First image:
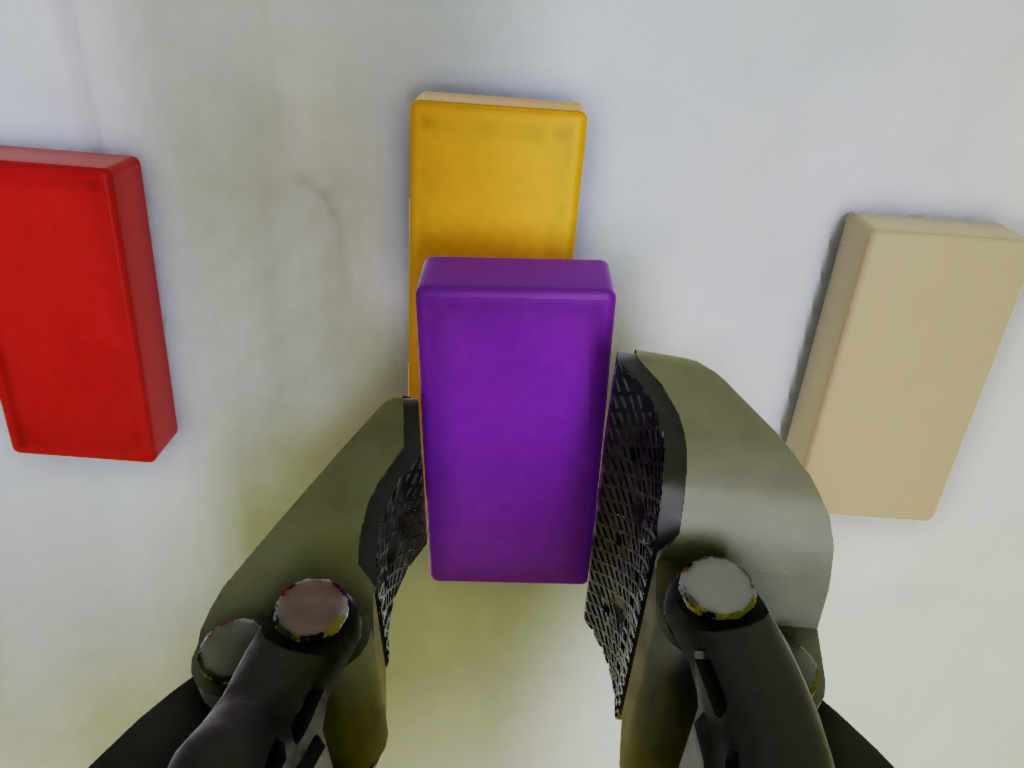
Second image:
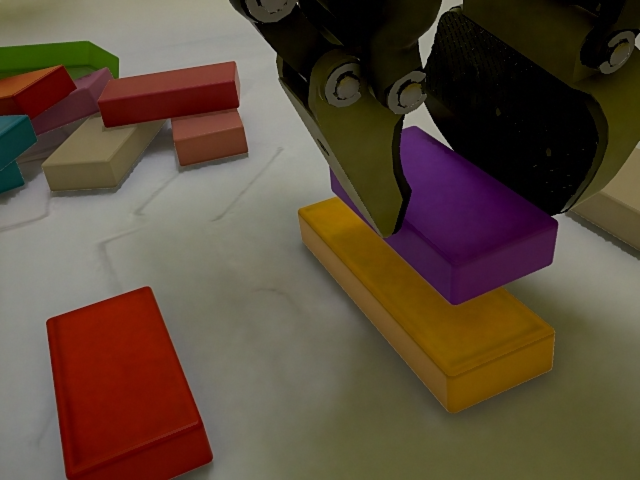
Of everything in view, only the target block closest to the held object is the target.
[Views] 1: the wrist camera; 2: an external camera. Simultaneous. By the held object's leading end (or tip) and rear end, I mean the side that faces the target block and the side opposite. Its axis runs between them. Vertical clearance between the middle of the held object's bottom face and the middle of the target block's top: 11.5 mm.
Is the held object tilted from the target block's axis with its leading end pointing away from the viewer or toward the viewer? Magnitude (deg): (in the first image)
Toward, 5 degrees
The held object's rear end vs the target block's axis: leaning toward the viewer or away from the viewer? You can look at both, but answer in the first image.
Away
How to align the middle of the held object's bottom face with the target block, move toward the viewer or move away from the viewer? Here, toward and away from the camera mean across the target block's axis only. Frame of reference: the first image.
Toward
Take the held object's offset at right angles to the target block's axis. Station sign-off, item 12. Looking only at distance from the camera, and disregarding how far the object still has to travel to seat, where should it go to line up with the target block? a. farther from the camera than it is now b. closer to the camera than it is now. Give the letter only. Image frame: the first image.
b
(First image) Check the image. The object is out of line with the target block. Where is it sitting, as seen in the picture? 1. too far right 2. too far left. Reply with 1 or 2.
1
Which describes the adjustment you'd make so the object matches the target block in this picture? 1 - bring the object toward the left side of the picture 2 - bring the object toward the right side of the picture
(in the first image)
1
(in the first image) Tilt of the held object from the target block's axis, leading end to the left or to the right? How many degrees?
Left, 1 degree
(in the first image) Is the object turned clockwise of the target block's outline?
No.
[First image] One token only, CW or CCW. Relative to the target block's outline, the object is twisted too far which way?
CCW
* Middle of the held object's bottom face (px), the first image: (513, 412)
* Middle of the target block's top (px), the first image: (485, 356)
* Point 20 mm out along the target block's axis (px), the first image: (478, 408)
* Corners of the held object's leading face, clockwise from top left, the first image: (423, 253), (610, 257), (584, 539), (436, 535)
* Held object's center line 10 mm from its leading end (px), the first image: (512, 446)
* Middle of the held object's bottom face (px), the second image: (431, 224)
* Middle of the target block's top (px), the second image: (404, 258)
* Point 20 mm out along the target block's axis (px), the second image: (400, 195)
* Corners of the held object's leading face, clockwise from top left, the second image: (329, 190), (415, 161), (555, 265), (453, 309)
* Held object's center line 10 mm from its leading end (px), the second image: (432, 192)
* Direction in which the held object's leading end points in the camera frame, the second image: [0.08, 0.80, 0.59]
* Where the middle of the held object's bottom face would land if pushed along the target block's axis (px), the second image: (433, 260)
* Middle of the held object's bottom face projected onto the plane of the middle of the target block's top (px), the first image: (514, 382)
